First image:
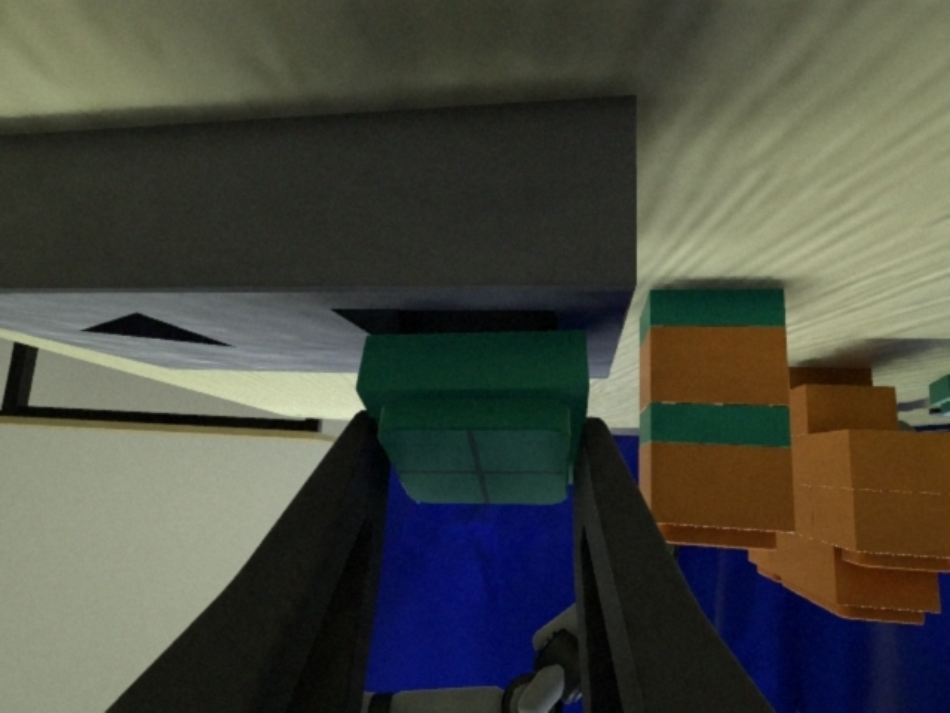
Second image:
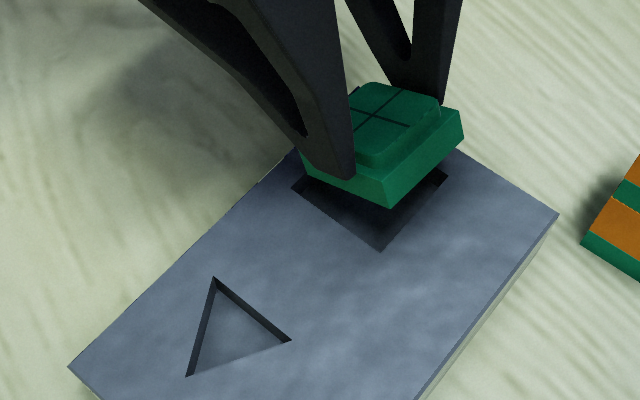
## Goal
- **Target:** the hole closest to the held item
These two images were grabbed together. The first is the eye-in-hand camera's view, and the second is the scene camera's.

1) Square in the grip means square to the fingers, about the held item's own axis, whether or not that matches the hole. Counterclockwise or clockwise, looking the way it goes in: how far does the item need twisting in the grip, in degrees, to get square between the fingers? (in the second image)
clockwise, 4 degrees

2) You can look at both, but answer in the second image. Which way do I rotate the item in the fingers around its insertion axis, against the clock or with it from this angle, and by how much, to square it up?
With the clock, 4°

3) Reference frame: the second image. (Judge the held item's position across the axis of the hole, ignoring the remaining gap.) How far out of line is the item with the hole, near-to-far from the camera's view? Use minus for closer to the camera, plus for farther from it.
+2.9 mm

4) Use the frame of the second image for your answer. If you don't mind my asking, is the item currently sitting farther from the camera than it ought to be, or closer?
farther

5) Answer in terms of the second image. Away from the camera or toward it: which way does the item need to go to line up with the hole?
toward

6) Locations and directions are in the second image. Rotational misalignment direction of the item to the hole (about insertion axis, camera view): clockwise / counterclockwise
clockwise

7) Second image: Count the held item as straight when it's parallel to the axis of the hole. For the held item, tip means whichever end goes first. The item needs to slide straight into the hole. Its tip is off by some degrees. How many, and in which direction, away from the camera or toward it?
17 degrees, toward the camera.

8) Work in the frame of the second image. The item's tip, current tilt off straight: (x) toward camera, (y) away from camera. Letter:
x

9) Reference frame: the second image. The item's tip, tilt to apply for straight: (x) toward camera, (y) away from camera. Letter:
y

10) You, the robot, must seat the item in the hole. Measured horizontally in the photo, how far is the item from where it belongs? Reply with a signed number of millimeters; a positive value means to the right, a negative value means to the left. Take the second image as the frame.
+3.3 mm

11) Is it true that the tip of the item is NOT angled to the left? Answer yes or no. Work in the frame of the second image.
yes
